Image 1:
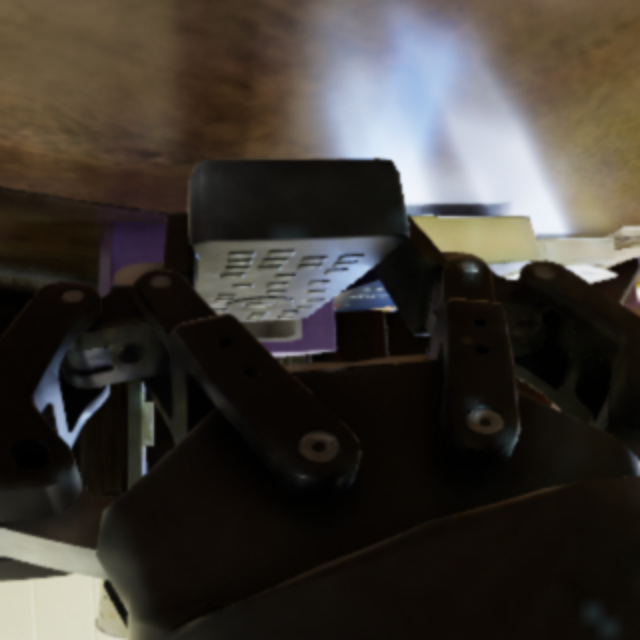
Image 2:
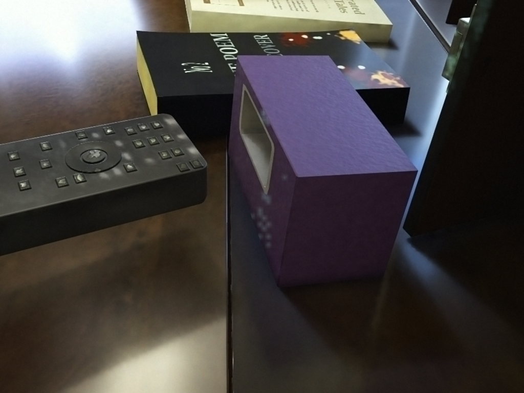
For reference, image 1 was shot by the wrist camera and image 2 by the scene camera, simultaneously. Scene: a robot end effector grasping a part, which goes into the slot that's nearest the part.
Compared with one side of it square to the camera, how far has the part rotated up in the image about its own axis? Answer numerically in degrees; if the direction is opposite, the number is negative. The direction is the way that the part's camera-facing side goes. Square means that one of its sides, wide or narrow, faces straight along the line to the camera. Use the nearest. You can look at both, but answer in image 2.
-36
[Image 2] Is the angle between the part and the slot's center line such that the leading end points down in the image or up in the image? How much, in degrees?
Up, 10°
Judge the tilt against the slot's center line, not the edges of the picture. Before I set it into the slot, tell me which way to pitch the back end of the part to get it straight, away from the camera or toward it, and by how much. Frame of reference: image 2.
Away from the camera by 10°
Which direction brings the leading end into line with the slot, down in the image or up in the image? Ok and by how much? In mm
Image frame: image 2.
Up, 8.5 mm
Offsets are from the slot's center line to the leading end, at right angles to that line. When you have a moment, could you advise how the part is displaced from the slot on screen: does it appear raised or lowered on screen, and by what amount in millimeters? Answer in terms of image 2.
Lowered, 8.5 mm
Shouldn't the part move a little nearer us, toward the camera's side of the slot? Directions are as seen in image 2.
No
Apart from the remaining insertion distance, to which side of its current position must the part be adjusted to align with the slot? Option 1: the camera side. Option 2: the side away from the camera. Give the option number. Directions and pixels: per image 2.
2
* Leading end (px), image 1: x=243, y=299
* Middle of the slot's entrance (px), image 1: x=241, y=312
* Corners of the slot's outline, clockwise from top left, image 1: x=184, y=284, x=293, y=286, x=295, y=337, x=184, y=338
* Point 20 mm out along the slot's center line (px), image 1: x=254, y=308
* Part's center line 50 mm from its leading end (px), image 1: x=258, y=275
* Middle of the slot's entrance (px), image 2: x=254, y=136
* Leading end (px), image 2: x=189, y=155
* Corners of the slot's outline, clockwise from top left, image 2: x=244, y=87, x=272, y=145, x=265, y=191, x=240, y=130
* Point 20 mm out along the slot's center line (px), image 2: x=219, y=138
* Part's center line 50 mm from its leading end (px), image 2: x=95, y=176
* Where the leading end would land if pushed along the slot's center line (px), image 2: x=259, y=152
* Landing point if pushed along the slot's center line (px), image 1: x=219, y=308
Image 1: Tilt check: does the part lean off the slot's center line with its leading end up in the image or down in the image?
Down
